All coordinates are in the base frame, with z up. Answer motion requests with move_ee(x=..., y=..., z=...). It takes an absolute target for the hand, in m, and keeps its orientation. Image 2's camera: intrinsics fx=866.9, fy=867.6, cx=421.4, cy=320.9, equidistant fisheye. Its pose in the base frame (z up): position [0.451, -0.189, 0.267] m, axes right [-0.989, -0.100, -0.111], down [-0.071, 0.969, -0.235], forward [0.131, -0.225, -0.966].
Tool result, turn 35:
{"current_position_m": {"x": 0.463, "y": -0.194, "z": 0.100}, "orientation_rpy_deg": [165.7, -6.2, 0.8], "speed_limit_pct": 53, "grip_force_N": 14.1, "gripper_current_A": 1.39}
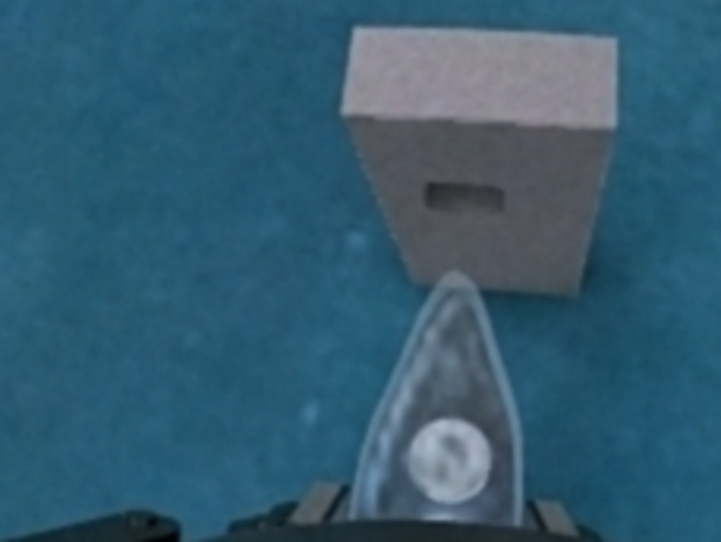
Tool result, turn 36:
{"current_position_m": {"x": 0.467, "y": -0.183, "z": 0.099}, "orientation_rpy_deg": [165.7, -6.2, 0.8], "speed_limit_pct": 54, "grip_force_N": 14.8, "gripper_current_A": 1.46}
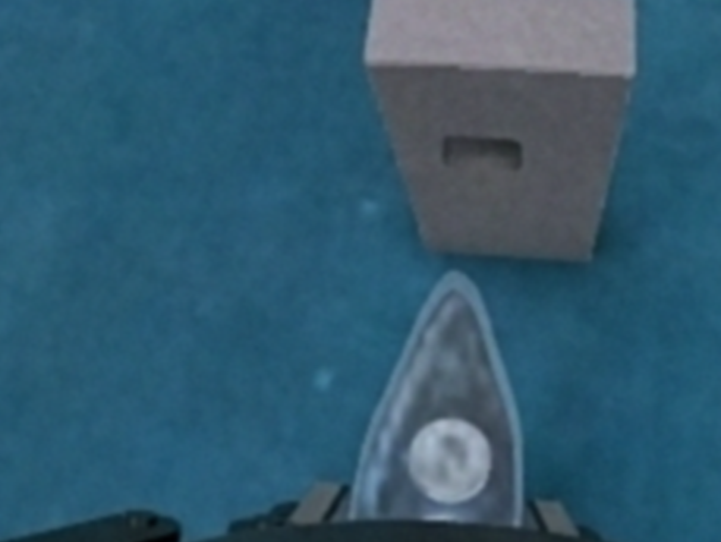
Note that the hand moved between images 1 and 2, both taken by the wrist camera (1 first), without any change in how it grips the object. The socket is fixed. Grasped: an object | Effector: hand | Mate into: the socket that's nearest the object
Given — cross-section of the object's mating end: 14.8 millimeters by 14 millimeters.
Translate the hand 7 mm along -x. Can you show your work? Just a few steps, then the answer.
Now at {"x": 0.467, "y": -0.183, "z": 0.099}
Move by {"x": -0.007, "y": 0.000, "z": 0.000}
x: 0.467 - 0.007 = 0.460
y: -0.183 + 0.000 = -0.183
z: 0.099 + 0.000 = 0.099
Answer: move_ee(x=0.460, y=-0.183, z=0.099)
